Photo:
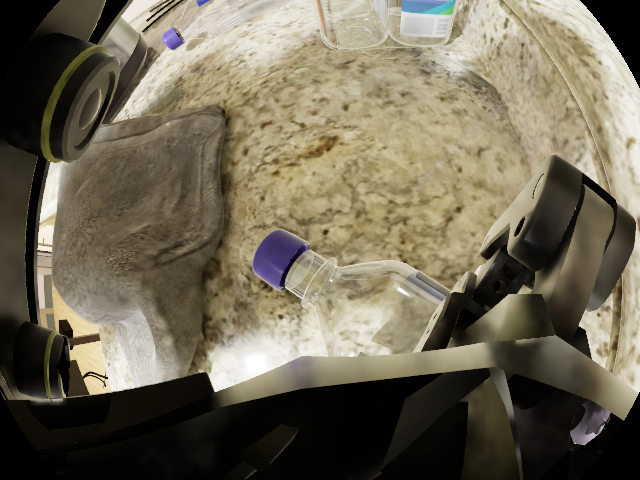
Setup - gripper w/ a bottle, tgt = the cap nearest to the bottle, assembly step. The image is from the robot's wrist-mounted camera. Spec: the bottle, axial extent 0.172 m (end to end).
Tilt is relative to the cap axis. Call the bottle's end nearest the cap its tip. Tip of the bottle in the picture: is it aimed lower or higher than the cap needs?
higher
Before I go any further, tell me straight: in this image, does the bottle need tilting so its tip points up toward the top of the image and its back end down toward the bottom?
No
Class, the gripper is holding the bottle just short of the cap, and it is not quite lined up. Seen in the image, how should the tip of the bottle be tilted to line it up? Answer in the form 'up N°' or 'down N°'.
down 2°
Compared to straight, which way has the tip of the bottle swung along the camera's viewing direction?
Away from the camera
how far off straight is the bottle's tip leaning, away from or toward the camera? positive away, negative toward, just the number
+7°
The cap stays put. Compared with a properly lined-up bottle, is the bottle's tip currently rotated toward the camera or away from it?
The tip is rotated 7° away from the camera.
